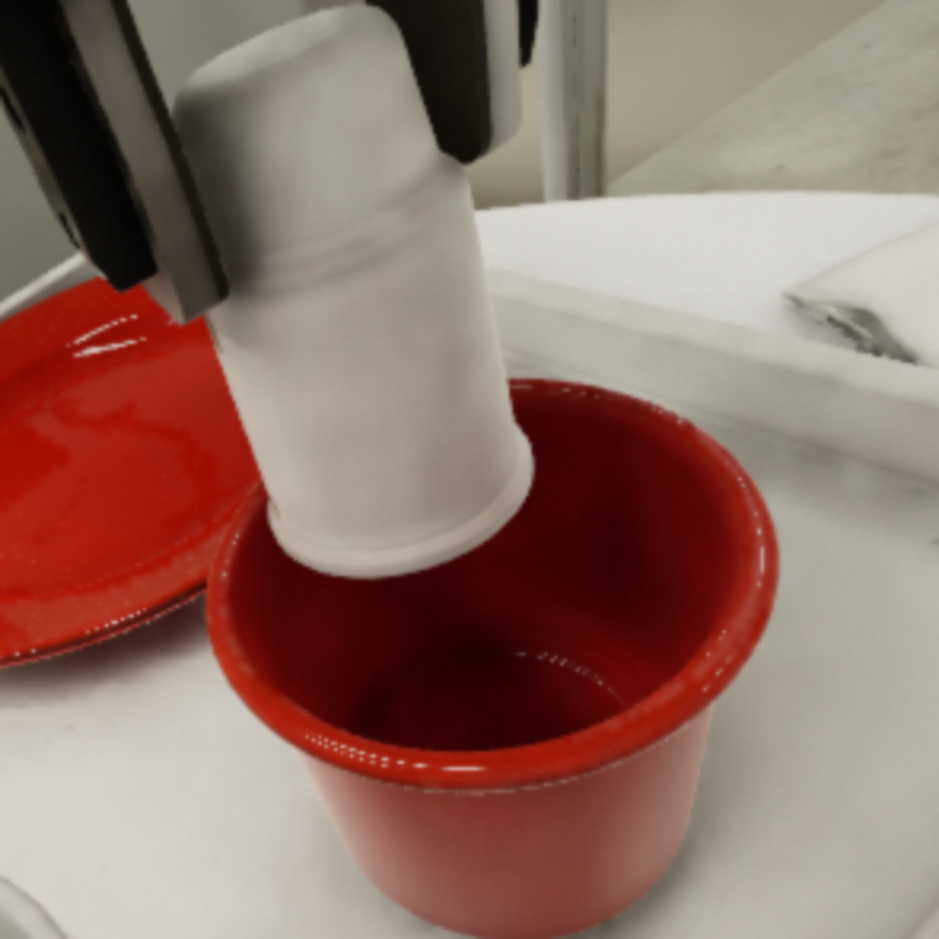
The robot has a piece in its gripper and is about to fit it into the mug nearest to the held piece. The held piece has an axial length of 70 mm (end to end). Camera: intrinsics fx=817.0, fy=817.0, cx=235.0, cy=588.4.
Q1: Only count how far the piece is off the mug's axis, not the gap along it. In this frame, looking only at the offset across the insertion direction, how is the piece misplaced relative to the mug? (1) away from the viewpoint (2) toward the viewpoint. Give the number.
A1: 1

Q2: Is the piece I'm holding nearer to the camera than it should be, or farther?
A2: It's farther than it should be.

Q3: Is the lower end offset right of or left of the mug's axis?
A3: Left

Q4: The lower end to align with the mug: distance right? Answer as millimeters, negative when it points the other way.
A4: 8.6

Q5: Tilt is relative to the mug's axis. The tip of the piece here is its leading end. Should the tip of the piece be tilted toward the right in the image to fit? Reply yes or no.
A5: no

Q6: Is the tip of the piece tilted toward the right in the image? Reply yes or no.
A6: yes

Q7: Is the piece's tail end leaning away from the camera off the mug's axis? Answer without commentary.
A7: Yes
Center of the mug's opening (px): (458, 538)
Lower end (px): (396, 489)
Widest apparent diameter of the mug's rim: 518 px
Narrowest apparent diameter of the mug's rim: 353 px
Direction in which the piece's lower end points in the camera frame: [0.34, 0.70, 0.63]

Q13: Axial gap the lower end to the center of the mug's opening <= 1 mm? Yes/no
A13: No
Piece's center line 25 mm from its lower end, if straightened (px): (368, 368)
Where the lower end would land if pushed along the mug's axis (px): (401, 512)
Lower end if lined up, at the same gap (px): (454, 515)
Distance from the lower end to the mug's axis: 12.9 mm
